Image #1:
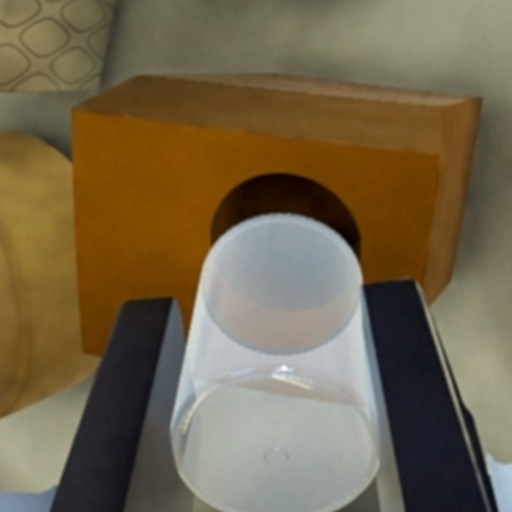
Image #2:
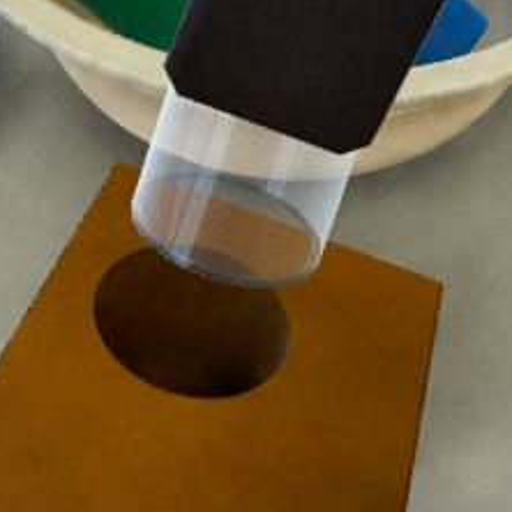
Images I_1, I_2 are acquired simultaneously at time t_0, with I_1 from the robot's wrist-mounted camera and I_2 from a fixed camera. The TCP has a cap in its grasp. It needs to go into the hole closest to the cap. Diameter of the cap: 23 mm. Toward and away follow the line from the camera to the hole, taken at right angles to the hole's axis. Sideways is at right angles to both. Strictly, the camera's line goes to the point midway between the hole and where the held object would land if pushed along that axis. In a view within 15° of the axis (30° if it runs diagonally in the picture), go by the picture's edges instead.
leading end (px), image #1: (281, 287)
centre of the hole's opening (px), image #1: (284, 245)
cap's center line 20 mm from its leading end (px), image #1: (279, 364)
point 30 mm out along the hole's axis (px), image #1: (234, 343)
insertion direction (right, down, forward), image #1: [0.20, -0.19, 0.96]
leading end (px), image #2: (227, 227)
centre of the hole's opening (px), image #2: (193, 316)
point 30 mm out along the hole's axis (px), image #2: (257, 133)
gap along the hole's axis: 14 mm
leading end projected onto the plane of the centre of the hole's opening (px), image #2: (200, 303)
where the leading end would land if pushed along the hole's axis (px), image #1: (298, 248)

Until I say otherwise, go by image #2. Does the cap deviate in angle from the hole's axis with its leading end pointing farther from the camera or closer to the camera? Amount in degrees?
11° closer

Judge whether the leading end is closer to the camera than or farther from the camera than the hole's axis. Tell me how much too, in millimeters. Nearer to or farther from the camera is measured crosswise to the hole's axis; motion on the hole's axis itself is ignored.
2 mm farther
